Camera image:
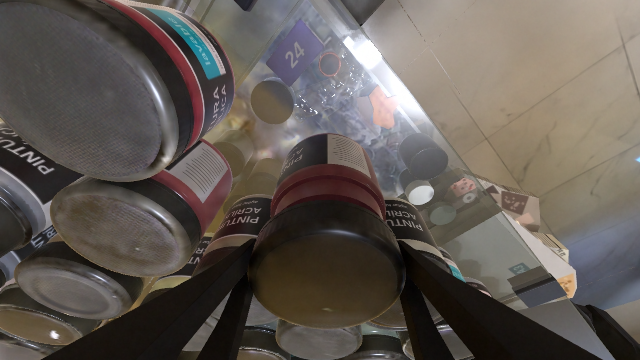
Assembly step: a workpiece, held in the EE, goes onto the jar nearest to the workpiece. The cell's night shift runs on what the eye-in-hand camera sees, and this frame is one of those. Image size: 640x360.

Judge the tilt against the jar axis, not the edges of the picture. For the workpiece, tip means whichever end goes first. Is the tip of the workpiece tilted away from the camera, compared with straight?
Yes
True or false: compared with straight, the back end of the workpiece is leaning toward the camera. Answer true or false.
true
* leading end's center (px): [326, 259]
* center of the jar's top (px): [327, 241]
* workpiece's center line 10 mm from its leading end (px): [326, 277]
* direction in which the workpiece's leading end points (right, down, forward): [0.02, -0.47, 0.88]
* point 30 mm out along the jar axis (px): [328, 295]
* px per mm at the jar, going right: 1.9
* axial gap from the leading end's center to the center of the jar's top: 11.6 mm
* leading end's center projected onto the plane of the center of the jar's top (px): [326, 241]
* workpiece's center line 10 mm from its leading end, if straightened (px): [325, 278]
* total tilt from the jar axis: 4 degrees
